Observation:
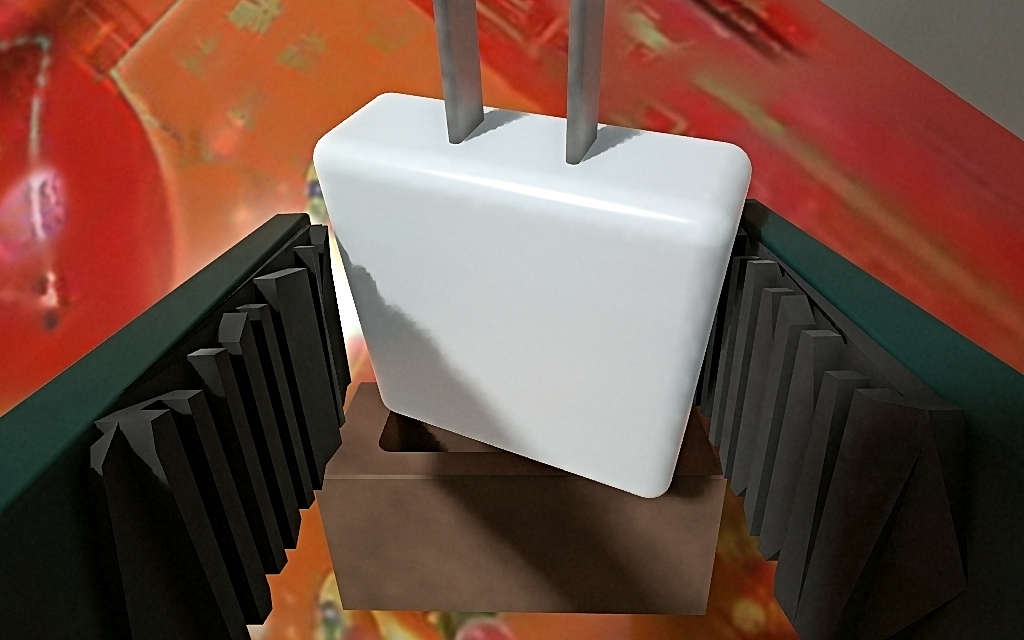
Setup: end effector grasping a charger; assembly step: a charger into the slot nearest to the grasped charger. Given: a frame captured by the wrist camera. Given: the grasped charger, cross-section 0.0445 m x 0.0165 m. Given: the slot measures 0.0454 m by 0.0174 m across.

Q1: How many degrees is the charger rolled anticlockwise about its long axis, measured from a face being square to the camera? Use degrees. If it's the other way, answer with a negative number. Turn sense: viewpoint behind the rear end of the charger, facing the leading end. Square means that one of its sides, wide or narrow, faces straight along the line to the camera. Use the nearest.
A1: -23
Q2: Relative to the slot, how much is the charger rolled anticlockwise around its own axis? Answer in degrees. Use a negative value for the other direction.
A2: -22
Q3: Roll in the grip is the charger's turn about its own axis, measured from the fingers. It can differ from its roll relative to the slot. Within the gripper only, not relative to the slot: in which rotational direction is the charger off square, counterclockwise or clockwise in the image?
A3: Clockwise
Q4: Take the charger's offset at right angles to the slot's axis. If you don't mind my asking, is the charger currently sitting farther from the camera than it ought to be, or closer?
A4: closer
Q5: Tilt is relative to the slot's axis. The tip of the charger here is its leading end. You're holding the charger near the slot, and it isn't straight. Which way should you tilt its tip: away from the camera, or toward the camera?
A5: toward
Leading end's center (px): [530, 417]
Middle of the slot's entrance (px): [509, 421]
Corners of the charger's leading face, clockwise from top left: [430, 347], [683, 422], [659, 508], [382, 413]
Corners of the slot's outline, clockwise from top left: [396, 394], [629, 393], [643, 451], [374, 452]
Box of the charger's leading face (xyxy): [382, 347, 683, 508]
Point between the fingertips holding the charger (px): [516, 298]
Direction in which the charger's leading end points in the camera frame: [0.04, 0.73, 0.68]
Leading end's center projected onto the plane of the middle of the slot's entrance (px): [531, 472]
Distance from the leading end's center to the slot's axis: 14.3 mm
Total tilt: 16°
